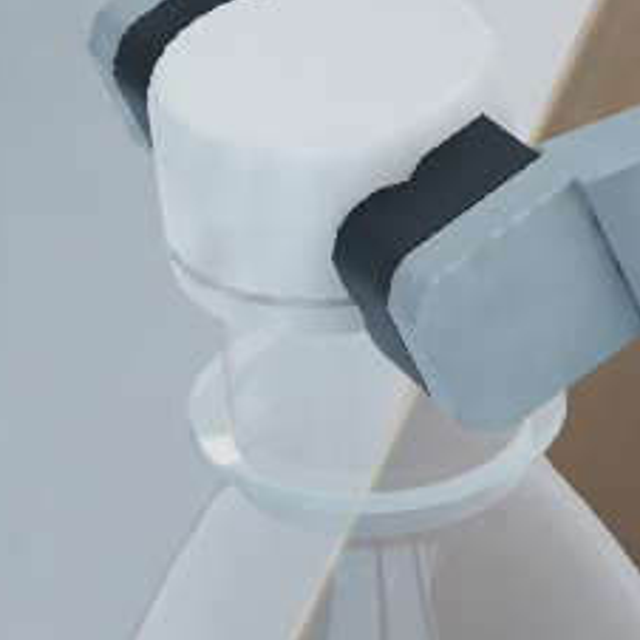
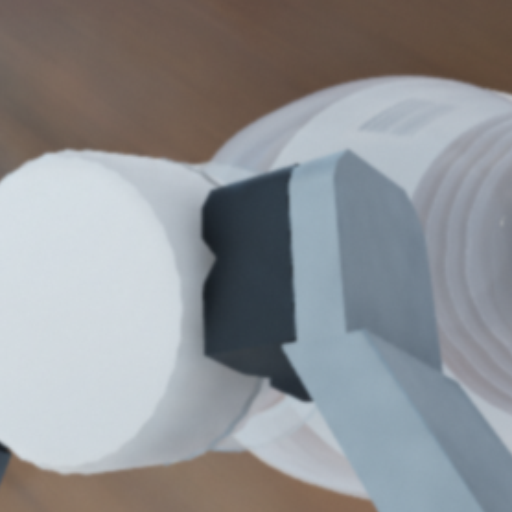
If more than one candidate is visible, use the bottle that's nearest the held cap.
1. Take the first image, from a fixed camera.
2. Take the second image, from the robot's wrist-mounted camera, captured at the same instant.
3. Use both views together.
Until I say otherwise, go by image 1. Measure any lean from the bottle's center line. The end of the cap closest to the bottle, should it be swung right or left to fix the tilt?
It should be swung left.
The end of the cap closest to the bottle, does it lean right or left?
It leans right.
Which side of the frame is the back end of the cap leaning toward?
Left
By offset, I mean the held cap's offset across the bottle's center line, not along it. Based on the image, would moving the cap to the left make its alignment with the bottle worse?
Yes
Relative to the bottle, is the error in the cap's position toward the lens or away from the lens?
Away from the lens
